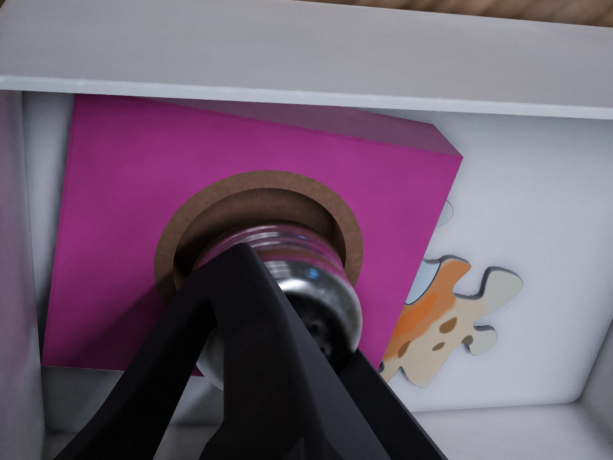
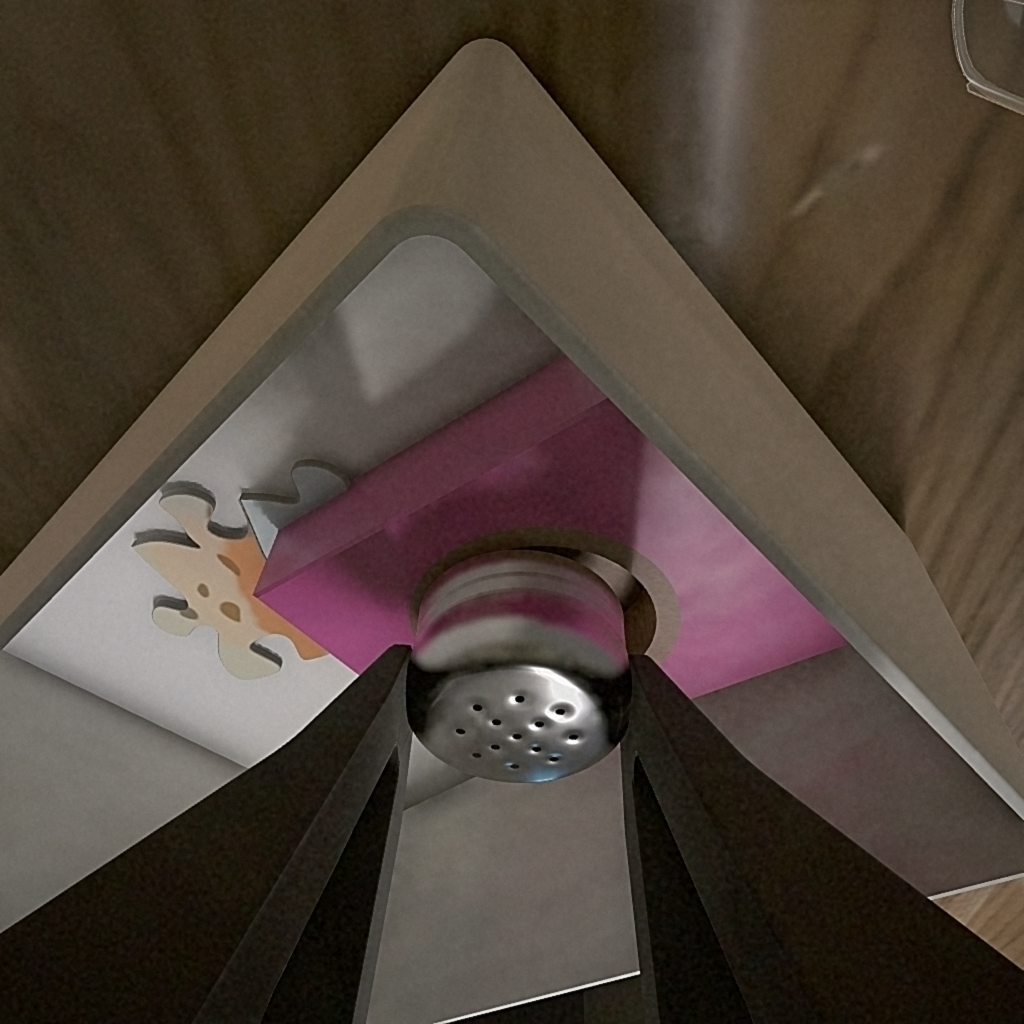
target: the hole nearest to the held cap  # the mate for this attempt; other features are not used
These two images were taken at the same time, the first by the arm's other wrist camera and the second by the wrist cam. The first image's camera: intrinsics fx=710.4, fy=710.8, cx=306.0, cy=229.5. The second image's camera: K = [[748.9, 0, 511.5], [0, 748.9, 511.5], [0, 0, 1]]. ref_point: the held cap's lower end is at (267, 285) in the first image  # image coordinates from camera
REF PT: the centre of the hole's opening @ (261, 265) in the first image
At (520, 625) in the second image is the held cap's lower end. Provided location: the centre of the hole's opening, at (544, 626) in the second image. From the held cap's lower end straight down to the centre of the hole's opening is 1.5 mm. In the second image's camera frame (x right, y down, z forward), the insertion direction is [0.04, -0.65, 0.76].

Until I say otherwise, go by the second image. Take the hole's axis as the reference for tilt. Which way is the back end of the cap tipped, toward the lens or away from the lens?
Toward the lens
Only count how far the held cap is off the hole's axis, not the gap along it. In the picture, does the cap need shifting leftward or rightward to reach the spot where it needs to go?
It needs shifting rightward.
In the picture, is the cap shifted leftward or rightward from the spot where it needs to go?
It's shifted leftward.
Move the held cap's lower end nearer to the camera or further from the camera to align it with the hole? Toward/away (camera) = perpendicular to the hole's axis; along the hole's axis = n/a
further
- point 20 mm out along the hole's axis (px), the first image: (277, 323)
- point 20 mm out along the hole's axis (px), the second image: (543, 731)
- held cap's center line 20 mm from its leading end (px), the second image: (517, 729)
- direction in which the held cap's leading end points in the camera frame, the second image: [0.03, -0.62, 0.78]
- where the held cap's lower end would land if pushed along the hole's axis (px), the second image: (521, 618)
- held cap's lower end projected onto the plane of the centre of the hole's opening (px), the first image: (266, 281)
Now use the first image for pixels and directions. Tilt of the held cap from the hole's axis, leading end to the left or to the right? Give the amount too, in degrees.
right, 2°
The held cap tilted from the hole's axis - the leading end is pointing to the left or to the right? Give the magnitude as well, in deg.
right, 2°
